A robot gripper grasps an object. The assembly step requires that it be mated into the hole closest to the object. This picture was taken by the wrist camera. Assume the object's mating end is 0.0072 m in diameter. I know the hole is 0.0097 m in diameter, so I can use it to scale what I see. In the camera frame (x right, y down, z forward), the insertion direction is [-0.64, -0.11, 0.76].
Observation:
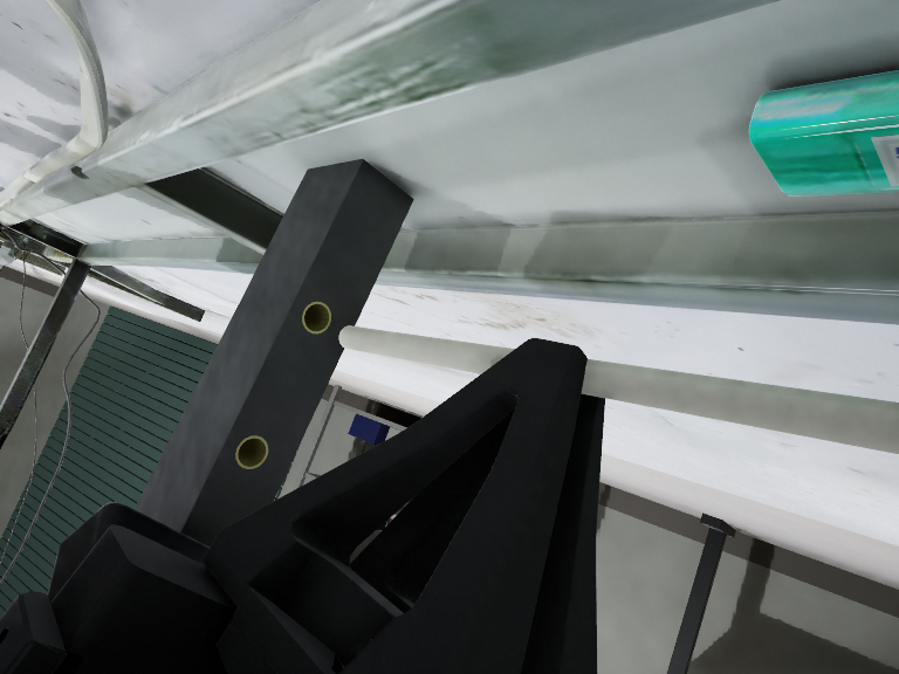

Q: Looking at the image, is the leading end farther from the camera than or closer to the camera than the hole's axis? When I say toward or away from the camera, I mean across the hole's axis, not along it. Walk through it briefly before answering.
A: Leading end at [347, 337], hole at [316, 317]
Gap along the axis ≈ 31.4 mm
Pushed straight in, it lands at [300, 326]
Its miss has a component of 14.7 px closer to the camera
Scale that way ≈ 2.61 px/mm
Offset = 14.7 / 2.61 = 5.6 mm
=> closer
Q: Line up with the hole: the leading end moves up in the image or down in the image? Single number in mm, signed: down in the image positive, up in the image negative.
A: -4.1
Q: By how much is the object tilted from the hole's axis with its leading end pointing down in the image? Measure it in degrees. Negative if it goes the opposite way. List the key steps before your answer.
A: Leading end at [347, 337]
50 mm back along its center line: [457, 355]
If it were straight, that would be at [453, 360]
The difference has a component of 5.9 px up in the image
At about 4.06 px/mm, that's 5.9 / 4.06 = 1.5 mm
Its rear end leans asin(1.5 / 50) = 2° that way, so its leading end points down in the image
=> 2
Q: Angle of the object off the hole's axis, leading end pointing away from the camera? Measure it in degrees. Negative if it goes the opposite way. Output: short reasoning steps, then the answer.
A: If it were straight, the object would be seen about 32° from end-on
It's seen about 33° from end-on
Its rear end leans 33 - 32 = 1° farther from the camera, so its leading end points closer to the camera
=> -1
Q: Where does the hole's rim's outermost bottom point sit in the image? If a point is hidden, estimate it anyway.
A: [314, 331]
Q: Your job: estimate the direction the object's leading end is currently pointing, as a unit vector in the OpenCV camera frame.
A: [-0.66, -0.09, 0.75]
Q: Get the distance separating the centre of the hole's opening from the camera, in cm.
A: 22.7 cm
